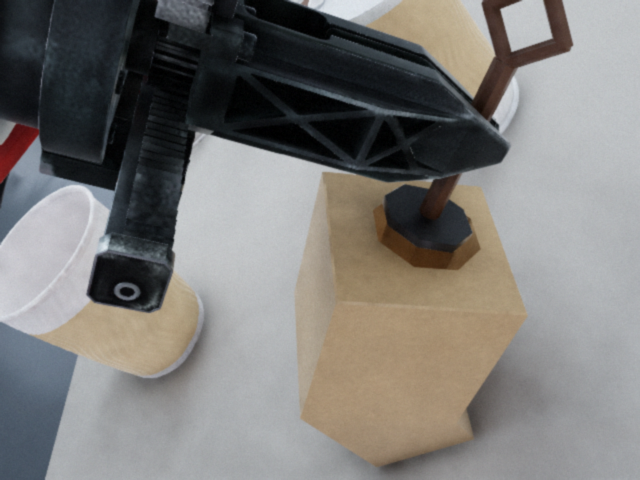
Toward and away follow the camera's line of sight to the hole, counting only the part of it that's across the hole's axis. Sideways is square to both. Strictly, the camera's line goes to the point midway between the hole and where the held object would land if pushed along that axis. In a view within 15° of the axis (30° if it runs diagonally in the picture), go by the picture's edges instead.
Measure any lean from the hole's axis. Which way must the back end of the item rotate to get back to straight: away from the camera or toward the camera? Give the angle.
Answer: Toward the camera, 6°
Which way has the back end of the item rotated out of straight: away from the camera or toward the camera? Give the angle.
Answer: Away from the camera, 6°
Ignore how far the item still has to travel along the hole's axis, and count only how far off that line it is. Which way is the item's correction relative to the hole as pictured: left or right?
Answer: Right
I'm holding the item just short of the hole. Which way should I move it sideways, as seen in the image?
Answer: Right.
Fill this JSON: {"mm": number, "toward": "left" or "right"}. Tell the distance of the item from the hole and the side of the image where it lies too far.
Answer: {"mm": 1.2, "toward": "left"}
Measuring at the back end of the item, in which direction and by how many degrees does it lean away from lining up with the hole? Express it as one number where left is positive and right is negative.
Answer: -4°
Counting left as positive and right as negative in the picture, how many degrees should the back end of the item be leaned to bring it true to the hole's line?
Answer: 4°
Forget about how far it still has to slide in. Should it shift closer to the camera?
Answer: No
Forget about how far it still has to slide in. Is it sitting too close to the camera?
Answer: Yes
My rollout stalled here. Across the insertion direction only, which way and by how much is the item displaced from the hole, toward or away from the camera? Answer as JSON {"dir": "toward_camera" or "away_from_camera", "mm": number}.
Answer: {"dir": "toward_camera", "mm": 1.8}
